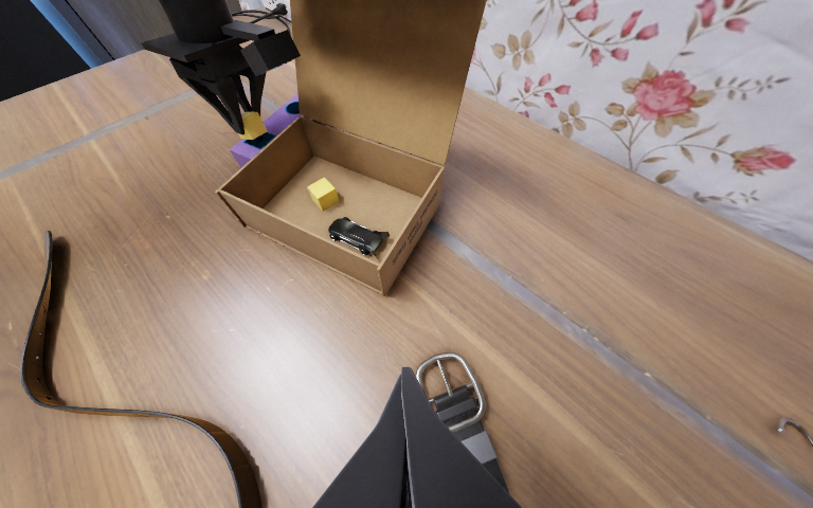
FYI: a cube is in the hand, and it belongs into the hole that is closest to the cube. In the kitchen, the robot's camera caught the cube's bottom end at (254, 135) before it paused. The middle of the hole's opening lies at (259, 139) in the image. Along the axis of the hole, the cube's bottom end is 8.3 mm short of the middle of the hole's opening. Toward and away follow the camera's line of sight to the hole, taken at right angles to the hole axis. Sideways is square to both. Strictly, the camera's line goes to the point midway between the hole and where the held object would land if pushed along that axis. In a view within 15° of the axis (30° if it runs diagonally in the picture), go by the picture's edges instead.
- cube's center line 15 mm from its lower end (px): (248, 124)
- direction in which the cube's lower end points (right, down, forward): [0.20, 0.72, 0.67]
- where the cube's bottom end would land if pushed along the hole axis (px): (257, 140)
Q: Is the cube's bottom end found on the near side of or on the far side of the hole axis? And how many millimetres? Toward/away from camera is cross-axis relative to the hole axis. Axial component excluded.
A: Hard to tell from this view: somewhere between 10.0 mm to the near side and 0.0 mm. I'd look again from closer, or from another side.
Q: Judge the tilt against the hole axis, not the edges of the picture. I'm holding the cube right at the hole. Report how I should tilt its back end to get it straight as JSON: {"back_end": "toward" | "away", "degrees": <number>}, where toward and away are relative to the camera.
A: {"back_end": "toward", "degrees": 20}
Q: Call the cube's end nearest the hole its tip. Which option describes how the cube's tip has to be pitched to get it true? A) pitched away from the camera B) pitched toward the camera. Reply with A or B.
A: A
